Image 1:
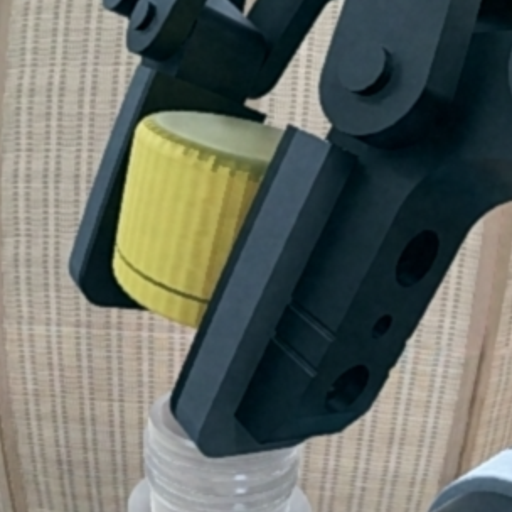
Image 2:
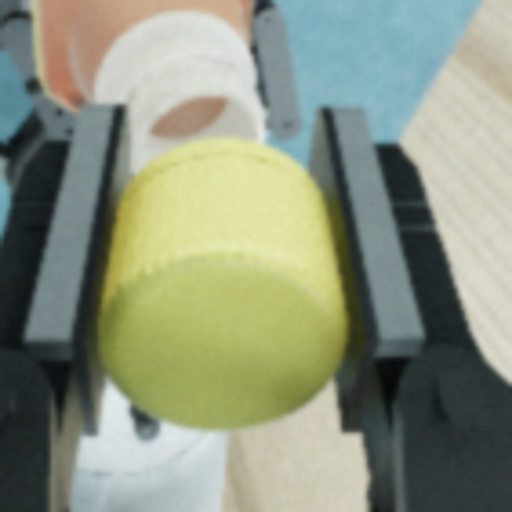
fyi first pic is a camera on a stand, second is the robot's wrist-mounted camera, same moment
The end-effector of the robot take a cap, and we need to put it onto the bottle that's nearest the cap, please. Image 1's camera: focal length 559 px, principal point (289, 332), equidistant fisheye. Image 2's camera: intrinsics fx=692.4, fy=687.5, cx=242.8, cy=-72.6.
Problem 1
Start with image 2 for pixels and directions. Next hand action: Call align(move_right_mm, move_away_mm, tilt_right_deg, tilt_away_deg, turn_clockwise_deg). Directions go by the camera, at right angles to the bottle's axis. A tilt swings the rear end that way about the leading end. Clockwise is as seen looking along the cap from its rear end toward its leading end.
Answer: align(1.3, 5.0, 14, 5, 0)
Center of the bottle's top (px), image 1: (224, 413)
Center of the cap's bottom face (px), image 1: (219, 281)
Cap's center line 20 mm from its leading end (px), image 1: (252, 146)
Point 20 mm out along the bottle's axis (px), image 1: (231, 296)
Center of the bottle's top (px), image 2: (201, 147)
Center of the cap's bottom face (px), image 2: (221, 221)
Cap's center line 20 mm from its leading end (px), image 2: (223, 341)
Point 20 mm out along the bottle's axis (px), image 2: (232, 225)
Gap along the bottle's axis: 23.3 mm
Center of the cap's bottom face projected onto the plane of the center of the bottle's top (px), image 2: (186, 129)
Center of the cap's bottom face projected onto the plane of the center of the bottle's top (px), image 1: (212, 426)

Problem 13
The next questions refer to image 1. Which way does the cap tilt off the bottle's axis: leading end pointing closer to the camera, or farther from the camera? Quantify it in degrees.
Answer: Farther, 12°

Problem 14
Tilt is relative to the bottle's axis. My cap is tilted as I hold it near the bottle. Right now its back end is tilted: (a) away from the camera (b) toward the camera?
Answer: b
